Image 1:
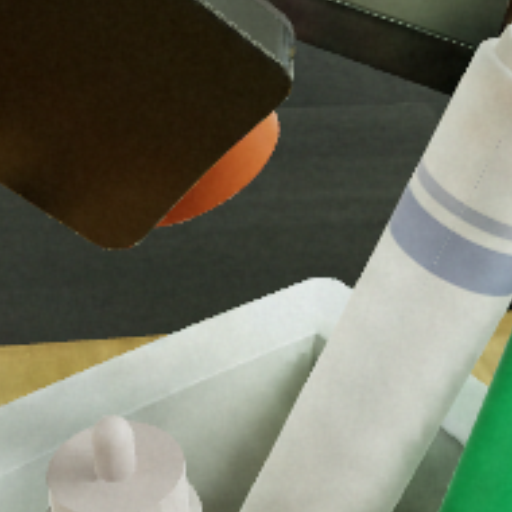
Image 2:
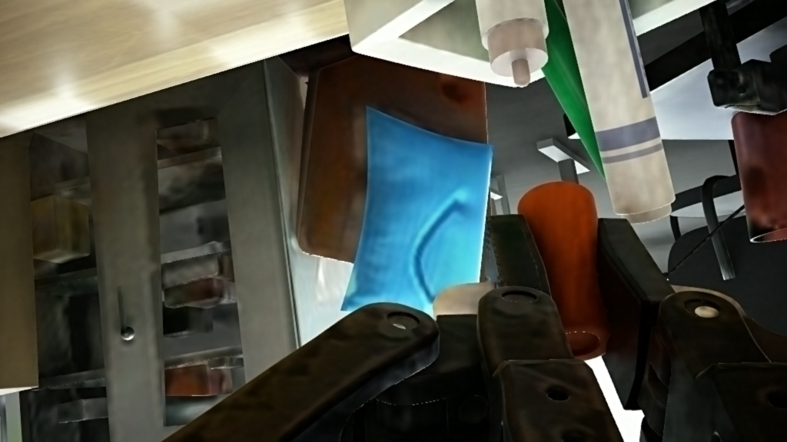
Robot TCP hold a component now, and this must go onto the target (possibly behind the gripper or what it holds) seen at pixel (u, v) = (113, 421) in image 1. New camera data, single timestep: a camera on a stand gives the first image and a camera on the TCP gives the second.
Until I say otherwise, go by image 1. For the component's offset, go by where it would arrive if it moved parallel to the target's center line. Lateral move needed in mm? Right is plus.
-5 mm
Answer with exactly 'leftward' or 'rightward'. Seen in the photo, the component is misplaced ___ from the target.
rightward
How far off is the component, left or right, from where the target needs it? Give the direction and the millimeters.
5 mm right
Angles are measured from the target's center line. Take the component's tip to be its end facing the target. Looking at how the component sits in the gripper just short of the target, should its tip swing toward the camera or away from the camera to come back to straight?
Its tip should swing 5.2° toward the camera.
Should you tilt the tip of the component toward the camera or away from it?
toward
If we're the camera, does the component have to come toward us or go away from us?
toward us
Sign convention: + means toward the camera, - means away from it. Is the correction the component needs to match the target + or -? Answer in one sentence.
The correction is +.
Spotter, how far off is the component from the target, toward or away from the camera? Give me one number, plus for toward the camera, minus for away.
-2 mm
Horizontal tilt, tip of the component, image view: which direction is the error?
Right
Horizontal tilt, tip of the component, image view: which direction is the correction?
Left
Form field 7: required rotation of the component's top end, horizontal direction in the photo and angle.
Right, 28.0°
